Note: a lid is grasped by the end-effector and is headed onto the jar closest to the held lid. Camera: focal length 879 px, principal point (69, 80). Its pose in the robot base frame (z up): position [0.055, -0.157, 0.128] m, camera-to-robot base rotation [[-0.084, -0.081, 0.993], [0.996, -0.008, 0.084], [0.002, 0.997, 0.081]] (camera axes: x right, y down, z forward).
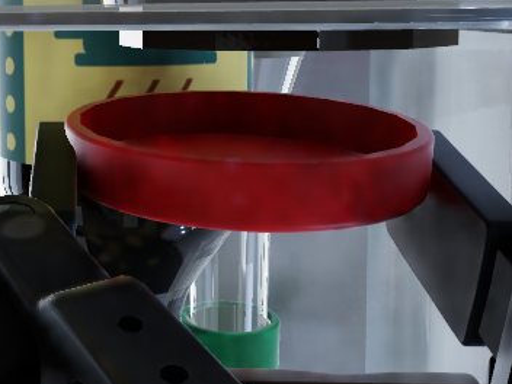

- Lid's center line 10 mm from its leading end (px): (240, 173)
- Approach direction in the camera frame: [0.00, -1.00, -0.08]
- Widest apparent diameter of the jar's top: 335 px
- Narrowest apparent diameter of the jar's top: 14 px
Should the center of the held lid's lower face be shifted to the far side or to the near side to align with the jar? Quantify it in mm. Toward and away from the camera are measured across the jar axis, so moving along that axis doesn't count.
Can't tell exactly from this view: probably between 14.0 mm to the near side and 10.0 mm to the far side. A closer look or another angle would help.
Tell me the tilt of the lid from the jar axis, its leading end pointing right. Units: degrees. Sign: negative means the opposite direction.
1
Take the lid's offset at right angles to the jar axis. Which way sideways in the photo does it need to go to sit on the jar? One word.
right
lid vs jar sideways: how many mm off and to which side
6.9 mm, left
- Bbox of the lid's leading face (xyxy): [64, 89, 433, 164]
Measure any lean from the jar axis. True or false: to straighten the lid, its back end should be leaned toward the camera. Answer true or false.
true
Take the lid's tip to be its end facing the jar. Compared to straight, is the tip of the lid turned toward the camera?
Yes
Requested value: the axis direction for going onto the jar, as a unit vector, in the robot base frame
[0.00, 0.00, -1.00]
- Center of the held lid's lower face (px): (242, 119)
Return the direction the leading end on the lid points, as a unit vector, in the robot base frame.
[-0.08, 0.00, -1.00]
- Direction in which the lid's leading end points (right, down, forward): [0.00, -0.99, -0.16]
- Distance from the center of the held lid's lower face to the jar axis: 6.9 mm
